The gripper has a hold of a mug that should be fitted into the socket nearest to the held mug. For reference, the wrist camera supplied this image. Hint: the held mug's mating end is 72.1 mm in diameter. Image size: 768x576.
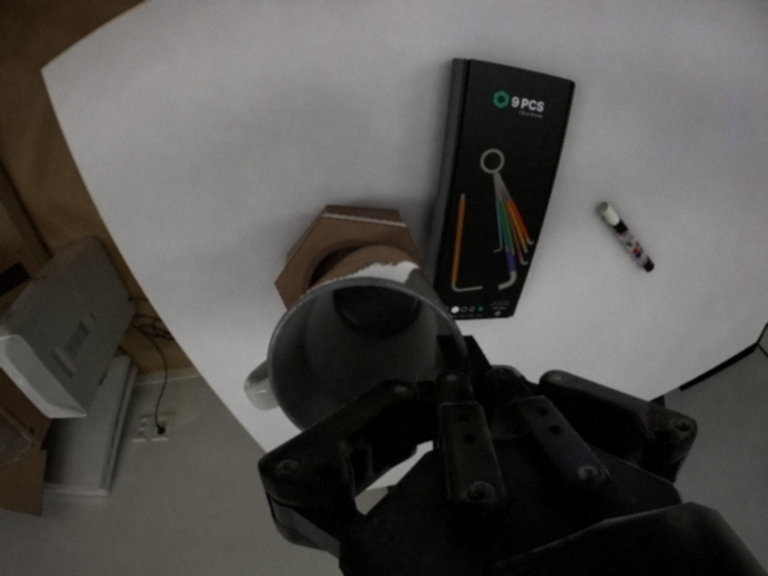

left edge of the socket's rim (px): [308, 292]

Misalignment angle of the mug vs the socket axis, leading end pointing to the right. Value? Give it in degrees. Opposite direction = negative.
4

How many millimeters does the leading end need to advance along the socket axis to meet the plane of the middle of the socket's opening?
Unclear at this size: roughly 2 to 32 mm. A closer look would settle it.
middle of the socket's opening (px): [355, 293]
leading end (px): [378, 292]

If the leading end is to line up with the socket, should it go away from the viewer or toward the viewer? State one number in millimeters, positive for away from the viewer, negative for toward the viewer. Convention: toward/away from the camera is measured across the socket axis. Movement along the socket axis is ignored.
5

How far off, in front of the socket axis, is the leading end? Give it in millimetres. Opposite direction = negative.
5
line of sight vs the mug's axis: 16 degrees
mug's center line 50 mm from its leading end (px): [375, 315]
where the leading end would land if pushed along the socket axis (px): [377, 287]
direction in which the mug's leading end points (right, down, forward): [0.02, -0.26, 0.96]
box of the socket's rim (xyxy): [308, 246, 402, 337]
